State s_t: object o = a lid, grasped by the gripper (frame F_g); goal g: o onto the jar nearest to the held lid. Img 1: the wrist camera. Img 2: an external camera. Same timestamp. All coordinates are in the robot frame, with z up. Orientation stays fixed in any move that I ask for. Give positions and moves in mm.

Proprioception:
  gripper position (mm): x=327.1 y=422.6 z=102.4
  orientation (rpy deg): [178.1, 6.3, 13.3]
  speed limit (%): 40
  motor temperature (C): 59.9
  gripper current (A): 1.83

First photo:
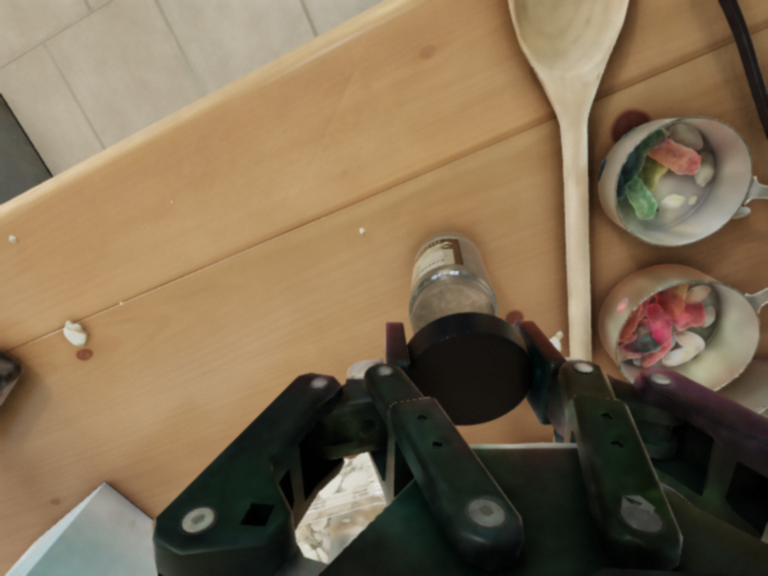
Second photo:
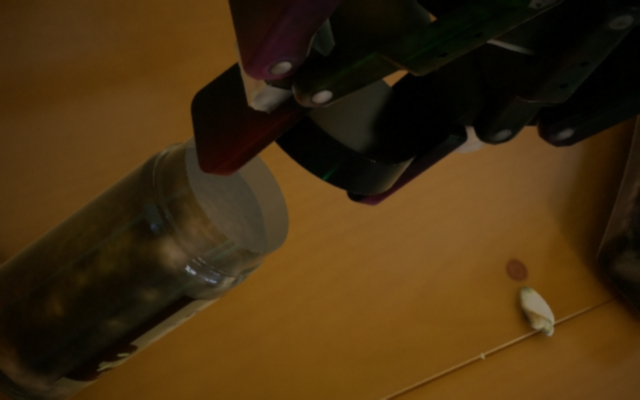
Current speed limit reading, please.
40%
